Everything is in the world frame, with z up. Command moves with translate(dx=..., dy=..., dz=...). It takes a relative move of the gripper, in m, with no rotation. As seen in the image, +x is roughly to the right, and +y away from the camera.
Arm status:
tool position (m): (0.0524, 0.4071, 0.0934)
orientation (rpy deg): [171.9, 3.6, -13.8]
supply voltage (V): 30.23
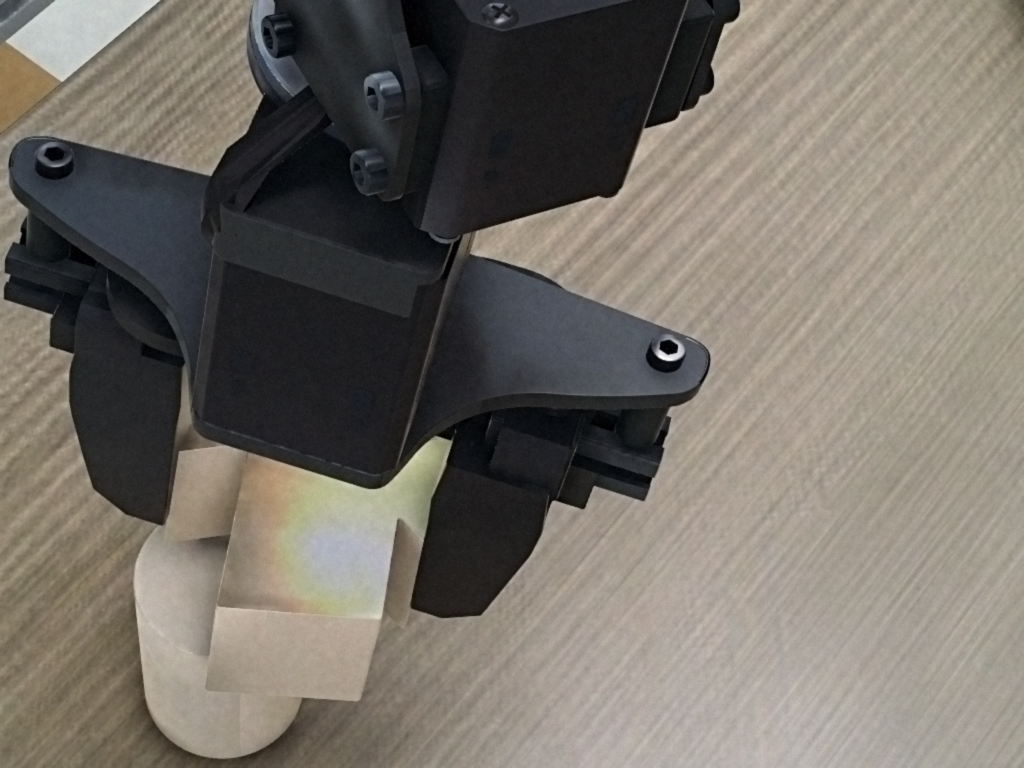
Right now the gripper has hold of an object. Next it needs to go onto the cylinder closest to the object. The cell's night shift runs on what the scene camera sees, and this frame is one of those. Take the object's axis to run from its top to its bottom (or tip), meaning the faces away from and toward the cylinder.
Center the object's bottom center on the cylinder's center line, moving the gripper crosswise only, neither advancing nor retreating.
translate(dx=-0.0131, dy=-0.0066, dz=0.0000)
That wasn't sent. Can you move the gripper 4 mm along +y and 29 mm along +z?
translate(dx=0.0000, dy=0.0040, dz=0.0290)
